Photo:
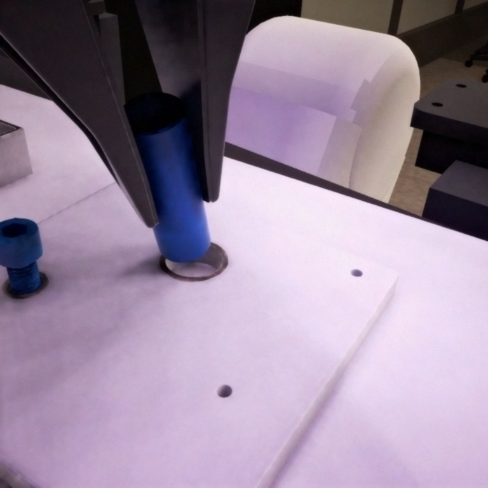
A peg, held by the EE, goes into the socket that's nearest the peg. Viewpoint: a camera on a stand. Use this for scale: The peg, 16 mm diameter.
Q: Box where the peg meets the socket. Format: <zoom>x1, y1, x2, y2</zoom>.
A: <zoom>80, 50, 360, 330</zoom>
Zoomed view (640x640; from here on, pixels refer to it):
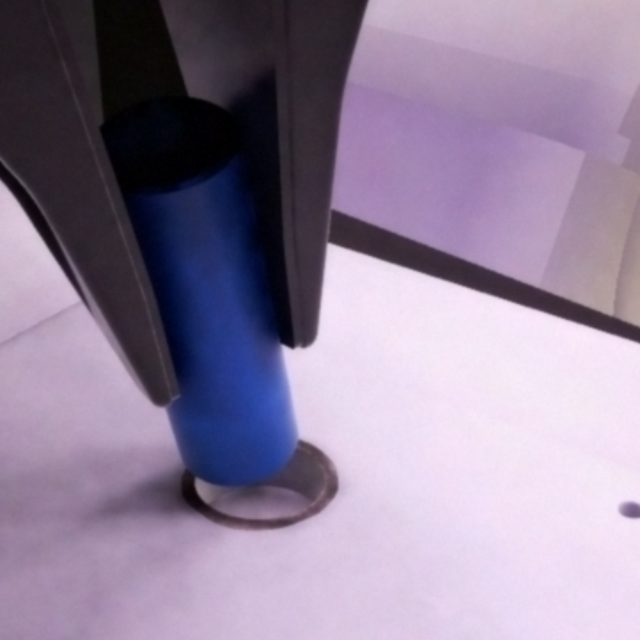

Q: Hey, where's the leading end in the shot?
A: (239, 440)

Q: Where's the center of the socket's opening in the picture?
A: (260, 479)

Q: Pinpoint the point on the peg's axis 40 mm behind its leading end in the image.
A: (179, 206)

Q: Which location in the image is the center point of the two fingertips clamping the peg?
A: (235, 366)

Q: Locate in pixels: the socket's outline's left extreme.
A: (194, 480)

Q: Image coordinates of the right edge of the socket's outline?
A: (325, 477)

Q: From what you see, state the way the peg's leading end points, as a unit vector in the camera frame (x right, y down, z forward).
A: [0.07, 0.63, 0.78]

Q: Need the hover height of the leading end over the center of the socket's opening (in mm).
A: 6.4 mm

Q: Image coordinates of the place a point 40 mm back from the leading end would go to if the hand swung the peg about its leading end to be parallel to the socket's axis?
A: (231, 153)

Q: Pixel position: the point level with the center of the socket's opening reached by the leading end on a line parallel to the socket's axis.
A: (240, 479)

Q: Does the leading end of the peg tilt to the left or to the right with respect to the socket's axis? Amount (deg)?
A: right, 8°

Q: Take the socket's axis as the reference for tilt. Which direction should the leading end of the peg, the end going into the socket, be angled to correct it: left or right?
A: left

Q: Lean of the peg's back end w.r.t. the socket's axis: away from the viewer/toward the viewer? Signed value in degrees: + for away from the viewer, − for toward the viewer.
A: -16

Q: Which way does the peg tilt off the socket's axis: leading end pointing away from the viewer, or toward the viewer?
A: away
